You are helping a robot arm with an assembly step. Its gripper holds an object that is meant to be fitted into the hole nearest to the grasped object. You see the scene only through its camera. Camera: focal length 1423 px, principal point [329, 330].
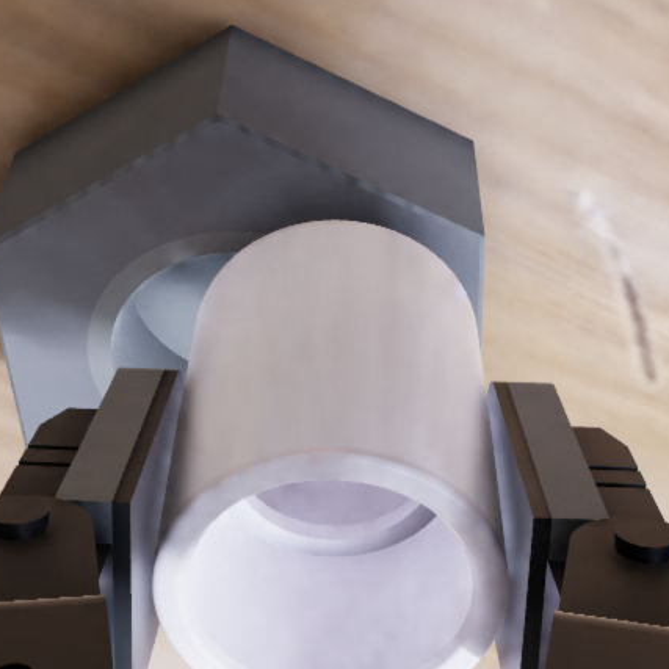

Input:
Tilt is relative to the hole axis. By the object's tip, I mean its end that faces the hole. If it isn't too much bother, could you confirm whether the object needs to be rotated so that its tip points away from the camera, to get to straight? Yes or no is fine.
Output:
No
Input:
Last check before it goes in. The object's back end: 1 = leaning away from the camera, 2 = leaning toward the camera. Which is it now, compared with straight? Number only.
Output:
2
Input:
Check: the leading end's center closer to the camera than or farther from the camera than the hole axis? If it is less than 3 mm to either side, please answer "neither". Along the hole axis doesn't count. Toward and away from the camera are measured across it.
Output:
Closer
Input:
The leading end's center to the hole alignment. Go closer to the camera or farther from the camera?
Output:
Farther
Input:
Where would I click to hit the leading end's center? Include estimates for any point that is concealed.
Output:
[336, 342]
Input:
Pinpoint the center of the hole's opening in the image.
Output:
[241, 359]
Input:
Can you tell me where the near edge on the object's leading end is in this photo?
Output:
[347, 218]
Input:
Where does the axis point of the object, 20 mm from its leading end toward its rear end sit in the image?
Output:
[333, 443]
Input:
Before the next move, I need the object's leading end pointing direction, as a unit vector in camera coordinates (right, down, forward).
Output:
[0.02, -0.54, 0.84]
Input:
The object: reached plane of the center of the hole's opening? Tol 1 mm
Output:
No
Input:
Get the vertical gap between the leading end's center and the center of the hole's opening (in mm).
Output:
14.0
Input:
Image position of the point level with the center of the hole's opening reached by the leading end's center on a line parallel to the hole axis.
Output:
[337, 274]
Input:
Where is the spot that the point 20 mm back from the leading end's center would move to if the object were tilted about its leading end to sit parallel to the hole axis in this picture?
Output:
[333, 456]
